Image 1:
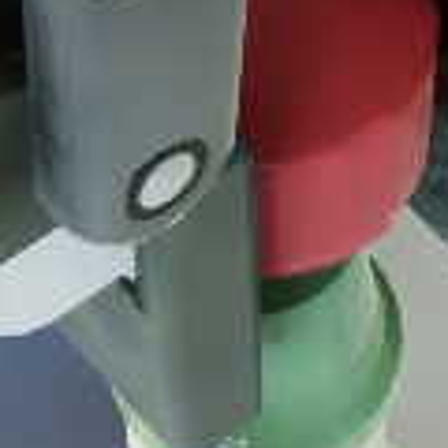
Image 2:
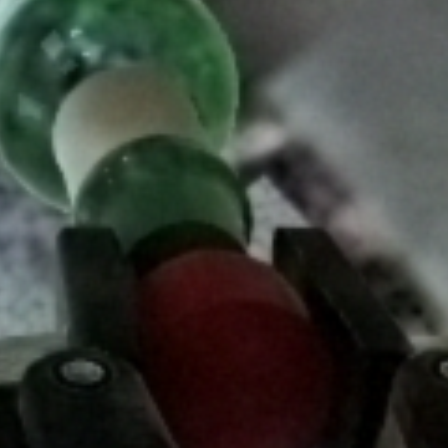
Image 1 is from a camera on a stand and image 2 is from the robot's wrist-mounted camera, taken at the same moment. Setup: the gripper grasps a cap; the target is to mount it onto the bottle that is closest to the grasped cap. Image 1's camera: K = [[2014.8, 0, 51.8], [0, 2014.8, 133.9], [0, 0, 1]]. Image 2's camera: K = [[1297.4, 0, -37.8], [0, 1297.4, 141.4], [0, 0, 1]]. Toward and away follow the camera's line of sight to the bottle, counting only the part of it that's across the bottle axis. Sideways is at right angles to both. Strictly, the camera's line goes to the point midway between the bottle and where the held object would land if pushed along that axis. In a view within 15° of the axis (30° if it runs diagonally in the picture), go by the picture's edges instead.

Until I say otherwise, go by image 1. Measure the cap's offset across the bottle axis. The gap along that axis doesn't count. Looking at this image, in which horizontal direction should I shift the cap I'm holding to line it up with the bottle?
To the left.
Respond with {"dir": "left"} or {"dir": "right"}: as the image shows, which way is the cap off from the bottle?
{"dir": "right"}
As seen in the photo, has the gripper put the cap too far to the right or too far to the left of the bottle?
It has put it too far to the right.
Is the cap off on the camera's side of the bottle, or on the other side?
the camera's side
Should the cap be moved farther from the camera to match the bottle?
Yes
